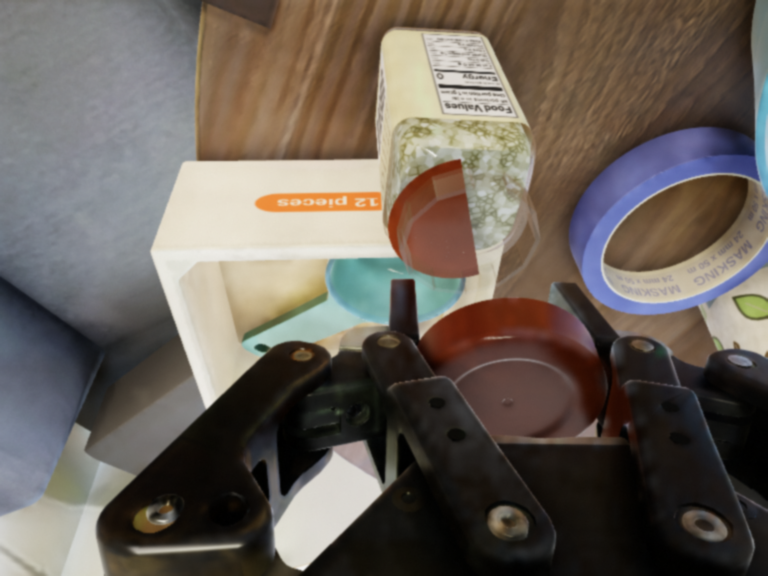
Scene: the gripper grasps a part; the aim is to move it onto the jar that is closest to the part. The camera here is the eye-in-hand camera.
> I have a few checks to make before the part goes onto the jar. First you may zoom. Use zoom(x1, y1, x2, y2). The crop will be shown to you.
zoom(320, 120, 700, 500)
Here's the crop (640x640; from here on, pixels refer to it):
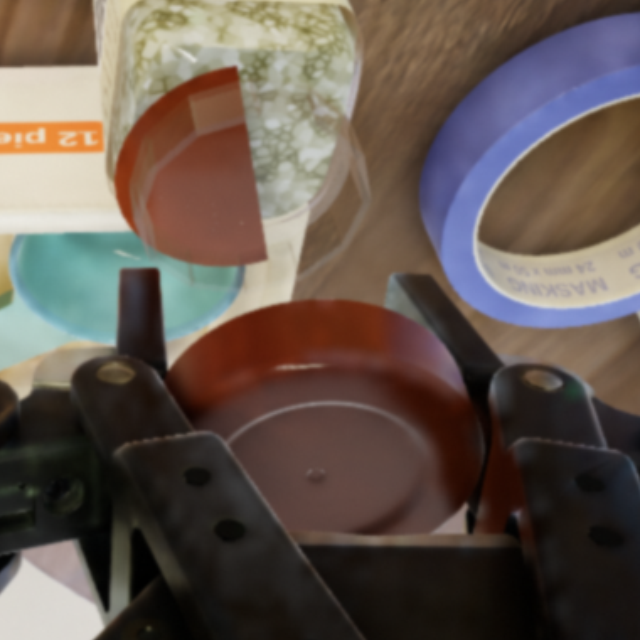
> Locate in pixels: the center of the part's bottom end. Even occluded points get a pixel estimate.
(303, 415)
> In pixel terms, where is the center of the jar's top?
(251, 210)
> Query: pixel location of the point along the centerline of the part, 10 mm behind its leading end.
(314, 468)
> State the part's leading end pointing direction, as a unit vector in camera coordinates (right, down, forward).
[0.01, -0.62, 0.79]
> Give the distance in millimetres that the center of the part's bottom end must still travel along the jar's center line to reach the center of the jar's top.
34.5 mm
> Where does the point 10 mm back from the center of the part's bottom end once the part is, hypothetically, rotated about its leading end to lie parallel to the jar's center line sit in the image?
(318, 473)
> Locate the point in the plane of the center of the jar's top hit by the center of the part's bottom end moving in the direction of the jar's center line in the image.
(263, 254)
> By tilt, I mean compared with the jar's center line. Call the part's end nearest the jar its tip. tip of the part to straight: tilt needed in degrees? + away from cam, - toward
-7°
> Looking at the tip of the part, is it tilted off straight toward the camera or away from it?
Away
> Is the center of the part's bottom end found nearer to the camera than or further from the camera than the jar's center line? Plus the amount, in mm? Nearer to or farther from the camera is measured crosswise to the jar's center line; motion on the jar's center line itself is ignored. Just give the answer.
Further, 10.4 mm
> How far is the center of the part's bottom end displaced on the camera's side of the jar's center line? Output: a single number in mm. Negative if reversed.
-10.4
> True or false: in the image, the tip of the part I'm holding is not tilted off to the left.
True
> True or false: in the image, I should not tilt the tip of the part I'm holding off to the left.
False
